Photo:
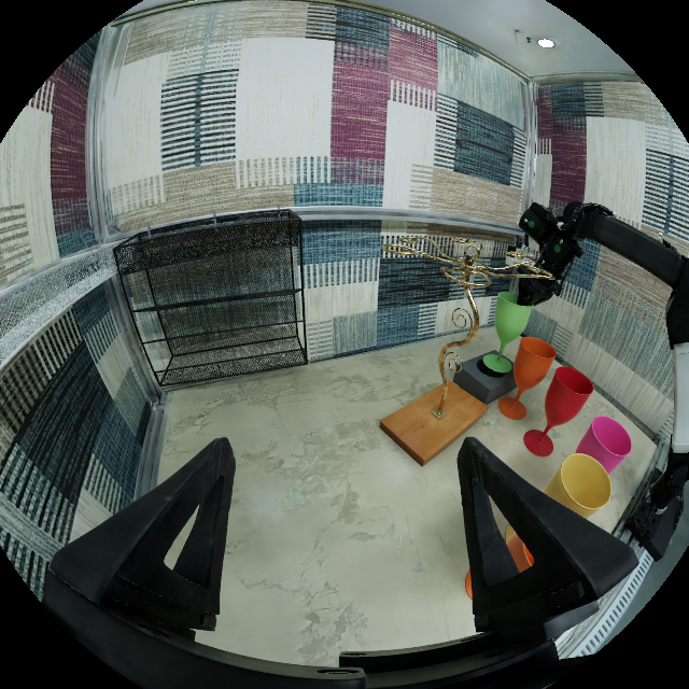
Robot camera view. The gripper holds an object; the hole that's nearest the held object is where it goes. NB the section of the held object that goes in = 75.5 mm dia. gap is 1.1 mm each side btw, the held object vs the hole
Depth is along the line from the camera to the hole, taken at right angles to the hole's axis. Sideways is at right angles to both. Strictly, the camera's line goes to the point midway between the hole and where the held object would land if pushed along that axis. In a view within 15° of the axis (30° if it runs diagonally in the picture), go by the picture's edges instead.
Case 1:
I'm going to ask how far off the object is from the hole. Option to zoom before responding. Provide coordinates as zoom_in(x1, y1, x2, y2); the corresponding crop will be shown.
zoom_in(430, 280, 560, 410)
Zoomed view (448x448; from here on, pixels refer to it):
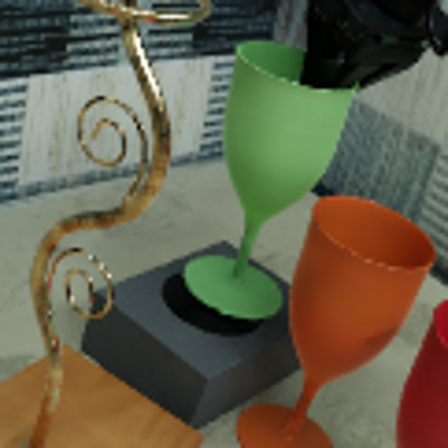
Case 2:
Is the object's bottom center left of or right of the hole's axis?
Right
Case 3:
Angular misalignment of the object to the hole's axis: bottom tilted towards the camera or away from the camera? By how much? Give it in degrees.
Towards, 1°
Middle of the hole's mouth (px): (212, 302)
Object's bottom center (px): (233, 287)
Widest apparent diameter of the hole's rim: 106 px
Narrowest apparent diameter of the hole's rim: 57 px
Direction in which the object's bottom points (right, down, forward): [-0.01, 0.86, 0.50]
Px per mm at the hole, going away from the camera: 0.7
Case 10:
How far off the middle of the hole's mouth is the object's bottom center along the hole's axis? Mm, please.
Can't tell exactly at this size: about 0 to 43 mm. A closer look would help.
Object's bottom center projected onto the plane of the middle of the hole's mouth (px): (228, 302)
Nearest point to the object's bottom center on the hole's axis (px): (217, 287)
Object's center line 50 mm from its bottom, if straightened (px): (253, 226)
